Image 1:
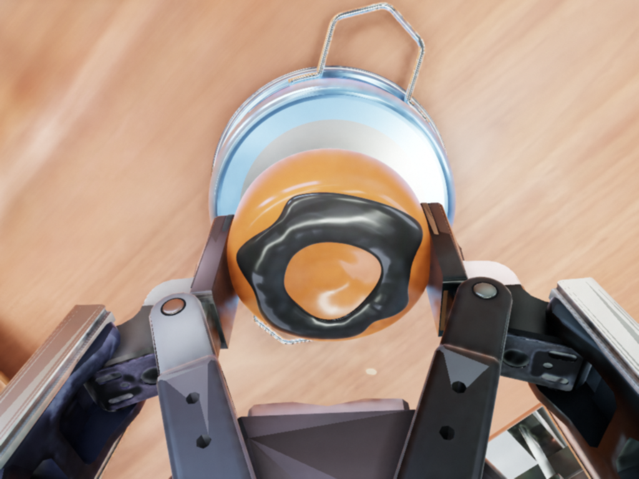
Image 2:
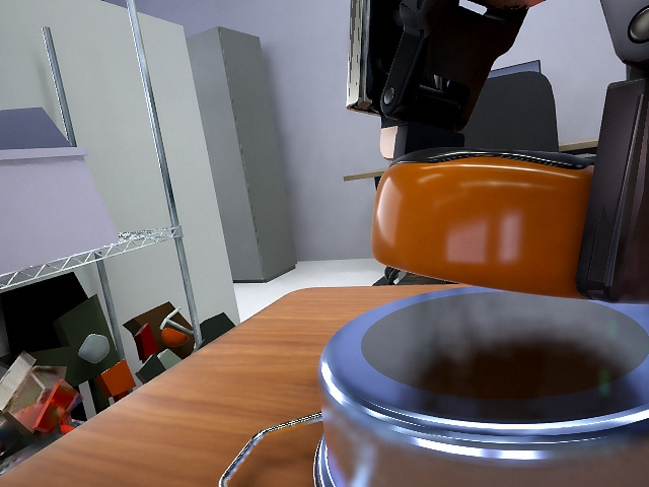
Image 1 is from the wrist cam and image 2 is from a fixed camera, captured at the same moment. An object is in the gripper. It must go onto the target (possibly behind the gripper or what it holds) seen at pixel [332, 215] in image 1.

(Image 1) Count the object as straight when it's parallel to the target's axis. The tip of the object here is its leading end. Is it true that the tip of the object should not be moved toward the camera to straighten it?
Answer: Yes
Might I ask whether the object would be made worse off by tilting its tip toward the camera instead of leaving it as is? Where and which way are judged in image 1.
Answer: Yes
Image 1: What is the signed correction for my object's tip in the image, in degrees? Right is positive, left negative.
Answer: -2°
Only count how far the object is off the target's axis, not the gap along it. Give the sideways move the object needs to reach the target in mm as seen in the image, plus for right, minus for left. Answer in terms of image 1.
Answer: +1.5 mm
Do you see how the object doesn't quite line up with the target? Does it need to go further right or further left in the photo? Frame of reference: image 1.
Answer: It needs to go further right.
